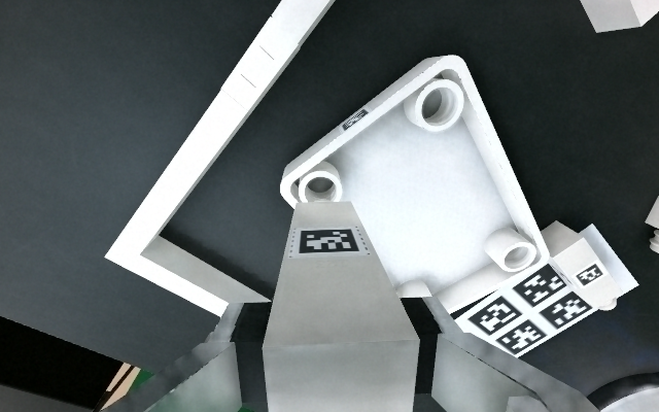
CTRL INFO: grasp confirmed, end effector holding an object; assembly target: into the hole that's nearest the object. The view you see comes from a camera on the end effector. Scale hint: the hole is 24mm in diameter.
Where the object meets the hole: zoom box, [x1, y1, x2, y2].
[230, 110, 420, 300]
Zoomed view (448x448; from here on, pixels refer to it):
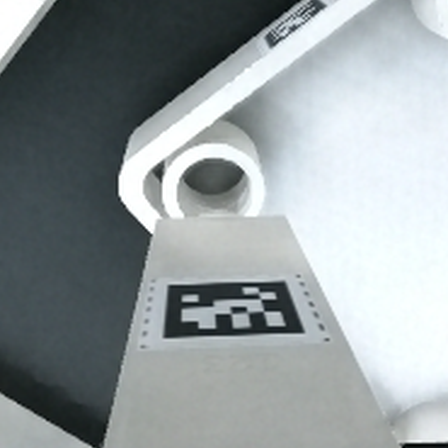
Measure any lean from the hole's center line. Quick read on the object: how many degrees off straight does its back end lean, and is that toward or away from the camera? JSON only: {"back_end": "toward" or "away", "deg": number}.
{"back_end": "toward", "deg": 10}
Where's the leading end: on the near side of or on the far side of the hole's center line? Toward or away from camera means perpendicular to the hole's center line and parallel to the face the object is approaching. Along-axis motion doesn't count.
far side
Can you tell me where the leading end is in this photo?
(218, 243)
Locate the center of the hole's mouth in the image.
(214, 194)
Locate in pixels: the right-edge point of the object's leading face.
(255, 241)
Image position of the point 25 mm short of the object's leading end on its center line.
(222, 276)
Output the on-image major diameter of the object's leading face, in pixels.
73
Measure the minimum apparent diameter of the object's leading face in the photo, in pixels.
69
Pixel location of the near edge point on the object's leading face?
(216, 208)
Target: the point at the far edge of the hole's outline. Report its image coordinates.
(217, 228)
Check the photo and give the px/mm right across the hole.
3.2
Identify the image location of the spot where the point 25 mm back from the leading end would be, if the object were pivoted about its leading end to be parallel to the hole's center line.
(222, 292)
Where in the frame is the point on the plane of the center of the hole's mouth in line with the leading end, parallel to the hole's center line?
(215, 199)
